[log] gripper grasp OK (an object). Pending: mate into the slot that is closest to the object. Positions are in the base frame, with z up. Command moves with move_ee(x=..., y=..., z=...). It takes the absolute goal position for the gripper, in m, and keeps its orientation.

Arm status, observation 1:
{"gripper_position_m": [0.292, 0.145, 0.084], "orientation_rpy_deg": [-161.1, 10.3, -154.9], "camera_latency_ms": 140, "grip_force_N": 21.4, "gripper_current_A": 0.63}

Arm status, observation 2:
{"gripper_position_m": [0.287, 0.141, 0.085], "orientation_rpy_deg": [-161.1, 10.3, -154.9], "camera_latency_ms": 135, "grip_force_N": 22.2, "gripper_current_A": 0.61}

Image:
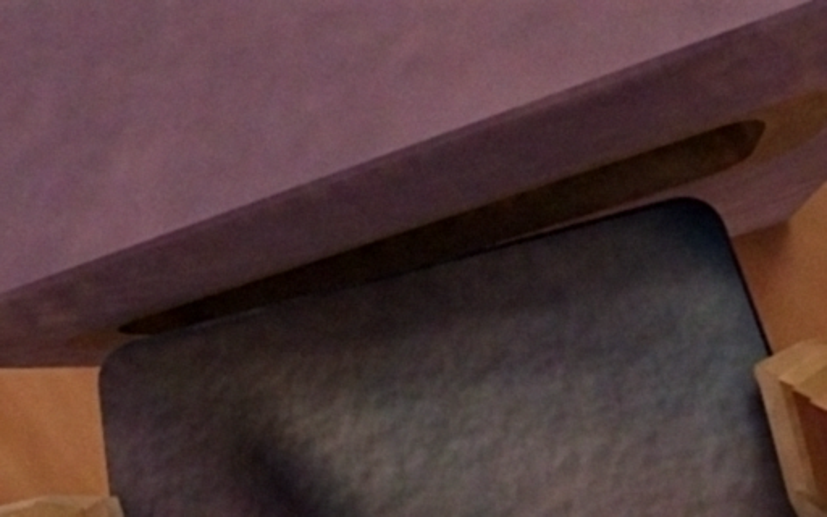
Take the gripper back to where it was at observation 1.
move_ee(x=0.292, y=0.145, z=0.084)
